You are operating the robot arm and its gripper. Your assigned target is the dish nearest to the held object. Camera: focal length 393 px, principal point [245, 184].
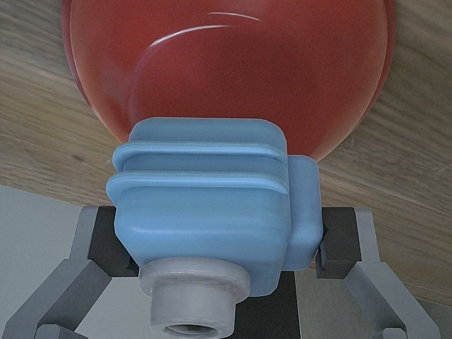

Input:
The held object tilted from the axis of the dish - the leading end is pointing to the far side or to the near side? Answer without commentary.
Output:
near side

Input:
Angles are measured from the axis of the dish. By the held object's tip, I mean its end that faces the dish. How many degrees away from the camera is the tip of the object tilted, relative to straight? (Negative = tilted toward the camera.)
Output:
-15°

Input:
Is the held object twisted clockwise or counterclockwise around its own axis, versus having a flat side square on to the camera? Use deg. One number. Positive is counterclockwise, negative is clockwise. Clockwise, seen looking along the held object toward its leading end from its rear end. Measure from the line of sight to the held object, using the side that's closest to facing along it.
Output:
6

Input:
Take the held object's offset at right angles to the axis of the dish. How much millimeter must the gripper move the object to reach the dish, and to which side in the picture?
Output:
3.2 mm to the right

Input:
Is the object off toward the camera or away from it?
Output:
toward

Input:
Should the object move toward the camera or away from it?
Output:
away
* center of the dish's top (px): [226, 119]
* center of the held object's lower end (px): [214, 170]
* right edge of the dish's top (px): [326, 127]
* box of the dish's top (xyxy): [122, 18, 329, 189]
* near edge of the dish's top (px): [234, 16]
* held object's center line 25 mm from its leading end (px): [210, 238]
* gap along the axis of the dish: 41.9 mm
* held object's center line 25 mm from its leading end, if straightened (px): [209, 227]
